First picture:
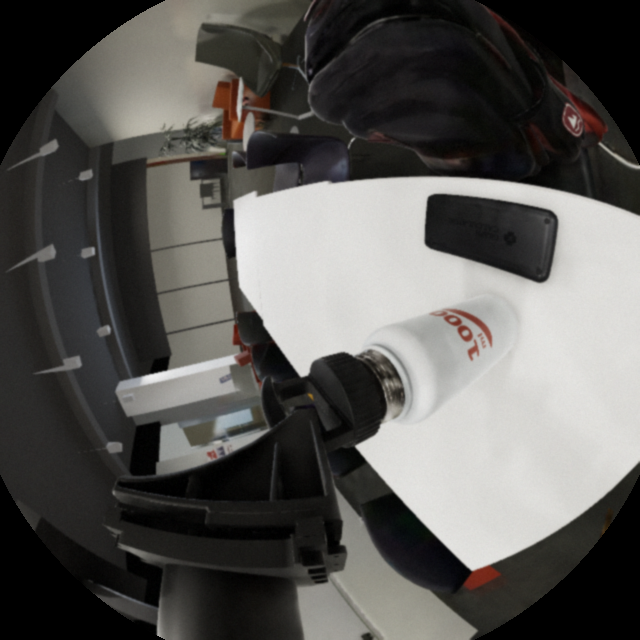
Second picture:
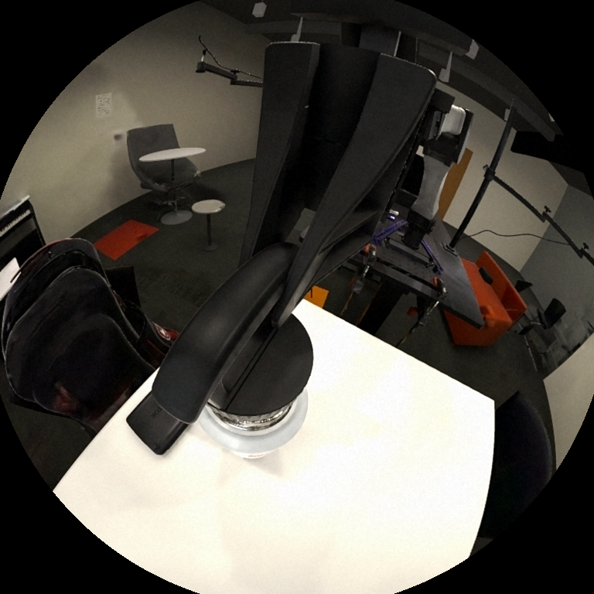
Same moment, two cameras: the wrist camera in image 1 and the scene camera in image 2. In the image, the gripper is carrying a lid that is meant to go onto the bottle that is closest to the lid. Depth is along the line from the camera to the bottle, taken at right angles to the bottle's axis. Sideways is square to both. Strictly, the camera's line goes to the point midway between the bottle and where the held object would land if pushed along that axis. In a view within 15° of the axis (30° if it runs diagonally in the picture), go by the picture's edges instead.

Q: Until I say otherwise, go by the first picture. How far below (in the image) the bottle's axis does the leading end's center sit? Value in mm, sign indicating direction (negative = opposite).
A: 0
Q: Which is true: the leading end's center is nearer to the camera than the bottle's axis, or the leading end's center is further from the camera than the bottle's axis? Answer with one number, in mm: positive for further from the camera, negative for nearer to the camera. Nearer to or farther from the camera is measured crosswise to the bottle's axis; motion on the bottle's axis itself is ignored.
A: -5
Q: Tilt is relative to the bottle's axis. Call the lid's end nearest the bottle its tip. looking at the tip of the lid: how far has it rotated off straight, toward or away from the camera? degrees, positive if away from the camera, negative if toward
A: -2°
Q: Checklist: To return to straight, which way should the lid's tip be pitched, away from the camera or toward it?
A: The tip should be pitched 2° away from the camera.
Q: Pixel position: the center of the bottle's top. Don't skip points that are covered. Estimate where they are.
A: x=362, y=392
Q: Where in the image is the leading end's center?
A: x=353, y=395
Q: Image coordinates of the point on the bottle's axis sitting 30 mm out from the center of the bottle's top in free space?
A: x=329, y=406
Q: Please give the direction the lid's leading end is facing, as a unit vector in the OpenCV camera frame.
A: [0.90, -0.20, 0.39]
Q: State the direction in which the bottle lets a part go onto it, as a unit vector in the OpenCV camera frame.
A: [0.88, -0.21, 0.43]
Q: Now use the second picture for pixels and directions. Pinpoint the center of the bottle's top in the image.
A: x=250, y=378
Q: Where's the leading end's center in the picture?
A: x=247, y=364
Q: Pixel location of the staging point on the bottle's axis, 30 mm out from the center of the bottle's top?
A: x=251, y=355
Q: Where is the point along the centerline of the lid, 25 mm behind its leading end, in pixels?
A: x=247, y=344
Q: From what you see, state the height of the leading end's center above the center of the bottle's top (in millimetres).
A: 11
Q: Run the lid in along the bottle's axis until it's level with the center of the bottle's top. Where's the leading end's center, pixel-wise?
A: x=247, y=371
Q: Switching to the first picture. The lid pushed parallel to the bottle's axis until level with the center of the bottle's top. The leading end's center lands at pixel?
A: x=365, y=390
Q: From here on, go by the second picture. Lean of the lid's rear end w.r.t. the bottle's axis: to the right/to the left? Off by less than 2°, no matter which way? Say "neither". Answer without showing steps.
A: neither
